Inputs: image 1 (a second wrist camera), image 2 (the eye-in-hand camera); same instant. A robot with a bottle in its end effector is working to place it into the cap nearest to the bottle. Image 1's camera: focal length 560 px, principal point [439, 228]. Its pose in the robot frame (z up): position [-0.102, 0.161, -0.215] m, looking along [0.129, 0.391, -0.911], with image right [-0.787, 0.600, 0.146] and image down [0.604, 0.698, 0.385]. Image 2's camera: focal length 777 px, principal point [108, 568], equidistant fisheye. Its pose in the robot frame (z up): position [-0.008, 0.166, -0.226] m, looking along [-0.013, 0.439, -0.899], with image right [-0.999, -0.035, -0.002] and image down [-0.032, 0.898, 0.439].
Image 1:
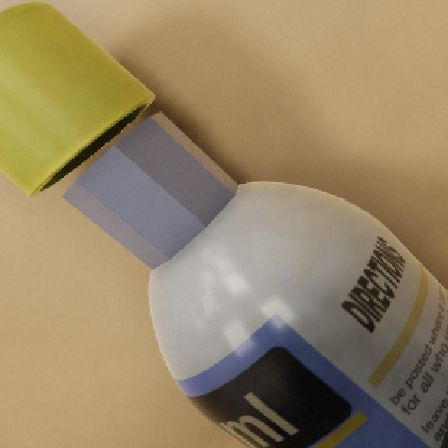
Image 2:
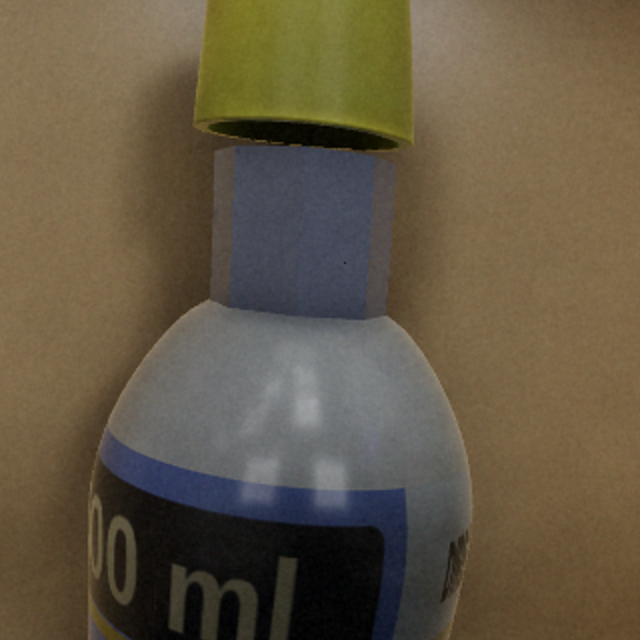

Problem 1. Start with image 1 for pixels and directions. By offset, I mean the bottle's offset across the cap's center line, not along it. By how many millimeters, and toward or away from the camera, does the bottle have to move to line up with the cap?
0.9 mm toward the camera.

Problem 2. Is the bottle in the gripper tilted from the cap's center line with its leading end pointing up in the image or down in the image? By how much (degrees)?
Down, 1°

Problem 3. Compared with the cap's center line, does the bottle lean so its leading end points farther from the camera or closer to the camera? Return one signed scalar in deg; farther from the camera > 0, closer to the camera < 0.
+1

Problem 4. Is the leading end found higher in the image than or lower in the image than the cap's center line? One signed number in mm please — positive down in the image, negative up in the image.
-1.4

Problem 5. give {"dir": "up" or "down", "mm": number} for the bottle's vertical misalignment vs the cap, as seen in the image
{"dir": "up", "mm": 1.4}
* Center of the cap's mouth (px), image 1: [96, 145]
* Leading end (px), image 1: [112, 152]
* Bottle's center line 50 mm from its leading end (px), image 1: [274, 293]
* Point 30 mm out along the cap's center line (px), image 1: [199, 238]
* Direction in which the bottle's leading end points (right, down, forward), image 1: [-0.62, -0.69, -0.38]
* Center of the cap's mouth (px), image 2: [303, 135]
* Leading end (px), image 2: [305, 155]
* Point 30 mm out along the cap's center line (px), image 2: [289, 322]
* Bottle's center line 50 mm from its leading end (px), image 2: [285, 458]
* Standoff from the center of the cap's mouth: 3.1 mm
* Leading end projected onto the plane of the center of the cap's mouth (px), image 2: [306, 136]
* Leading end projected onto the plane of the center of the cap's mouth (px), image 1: [101, 142]
